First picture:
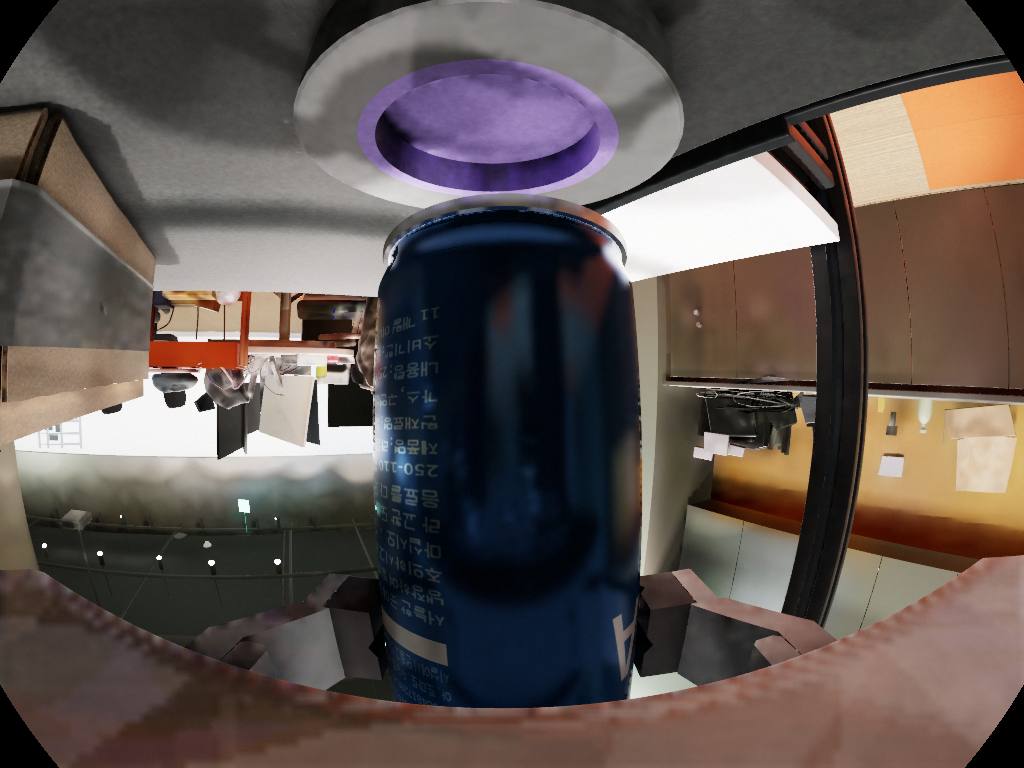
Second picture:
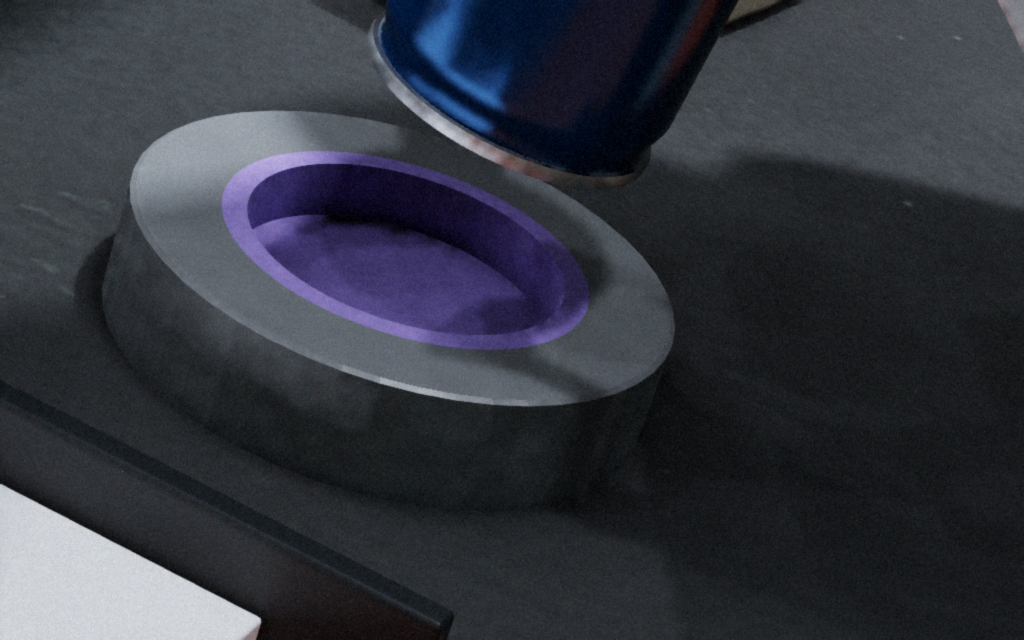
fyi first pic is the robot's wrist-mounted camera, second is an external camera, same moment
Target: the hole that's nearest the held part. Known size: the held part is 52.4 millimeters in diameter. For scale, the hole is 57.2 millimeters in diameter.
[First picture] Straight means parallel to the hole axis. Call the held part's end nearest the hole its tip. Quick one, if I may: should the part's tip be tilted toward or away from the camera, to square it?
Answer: Toward
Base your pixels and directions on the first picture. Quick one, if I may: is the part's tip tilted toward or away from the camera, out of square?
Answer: Away
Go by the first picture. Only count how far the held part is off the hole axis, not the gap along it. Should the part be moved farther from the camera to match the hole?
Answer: Yes
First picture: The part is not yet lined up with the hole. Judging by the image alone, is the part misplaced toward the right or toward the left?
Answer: Toward the right
